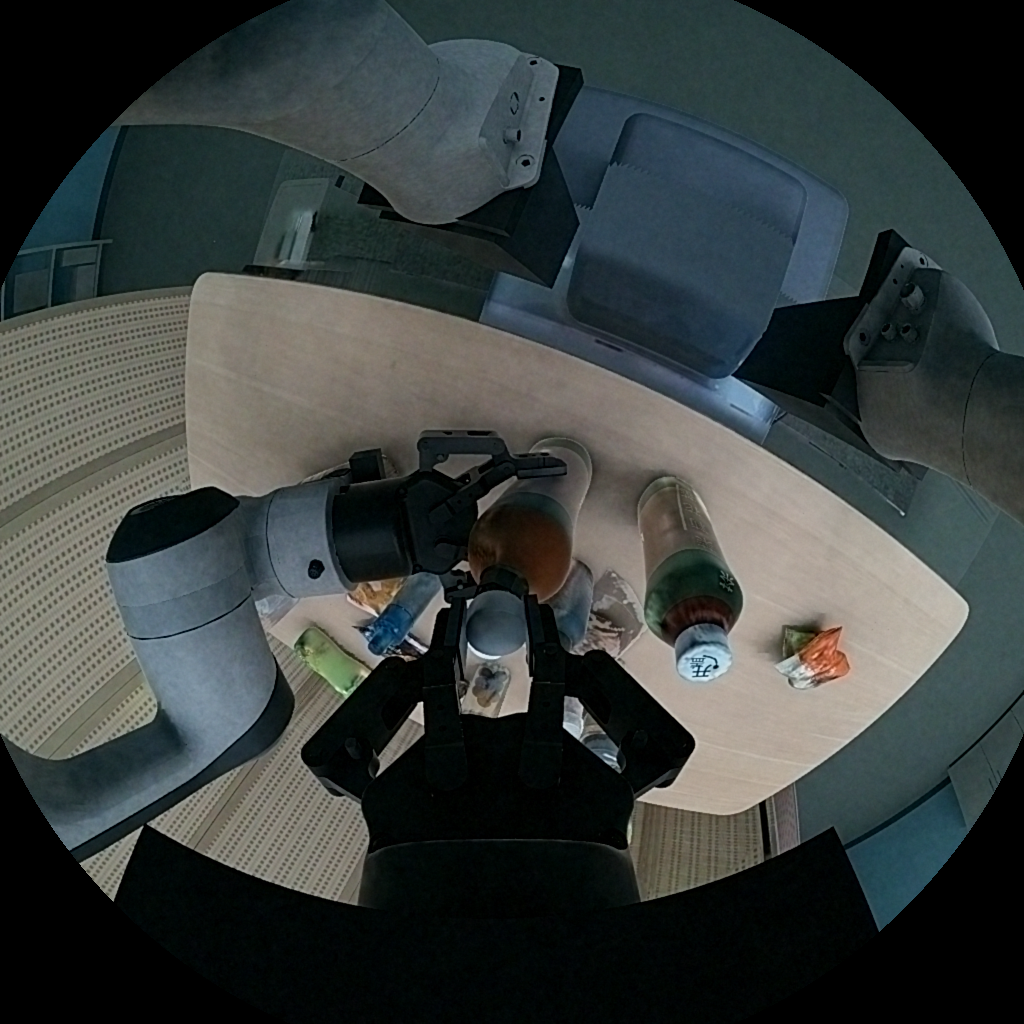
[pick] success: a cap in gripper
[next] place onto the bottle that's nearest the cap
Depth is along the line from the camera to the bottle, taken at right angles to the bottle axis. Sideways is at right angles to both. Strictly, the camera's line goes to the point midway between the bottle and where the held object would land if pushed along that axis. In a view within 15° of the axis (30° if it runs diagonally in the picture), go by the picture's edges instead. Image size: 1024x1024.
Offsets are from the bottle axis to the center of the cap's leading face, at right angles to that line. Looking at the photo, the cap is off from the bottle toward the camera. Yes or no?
No

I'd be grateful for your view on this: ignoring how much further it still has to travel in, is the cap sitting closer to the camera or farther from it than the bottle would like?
farther

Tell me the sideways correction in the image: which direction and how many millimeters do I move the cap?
Left, 3.0 mm

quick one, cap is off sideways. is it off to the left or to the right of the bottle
to the right

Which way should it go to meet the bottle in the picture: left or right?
Left

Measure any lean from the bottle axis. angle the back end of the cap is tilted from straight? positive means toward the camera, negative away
+8°

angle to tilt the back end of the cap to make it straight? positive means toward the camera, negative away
-8°

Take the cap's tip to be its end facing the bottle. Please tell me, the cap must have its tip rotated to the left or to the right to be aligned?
To the right.

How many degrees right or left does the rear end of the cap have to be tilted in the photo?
15° left.
